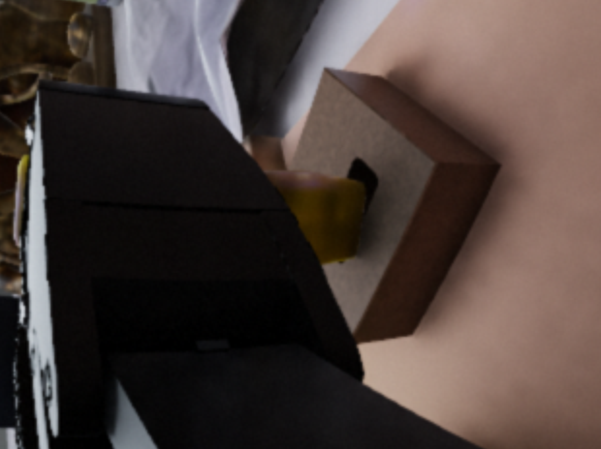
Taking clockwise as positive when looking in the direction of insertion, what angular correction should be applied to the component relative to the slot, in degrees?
22°

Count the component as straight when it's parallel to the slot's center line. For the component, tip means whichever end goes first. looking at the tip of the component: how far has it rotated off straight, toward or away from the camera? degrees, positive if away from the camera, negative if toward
-3°

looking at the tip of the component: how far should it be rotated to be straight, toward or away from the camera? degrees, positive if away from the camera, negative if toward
+3°

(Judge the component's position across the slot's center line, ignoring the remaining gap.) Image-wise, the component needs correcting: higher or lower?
Higher

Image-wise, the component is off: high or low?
Low

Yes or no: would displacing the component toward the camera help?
No

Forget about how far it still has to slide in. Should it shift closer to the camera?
No
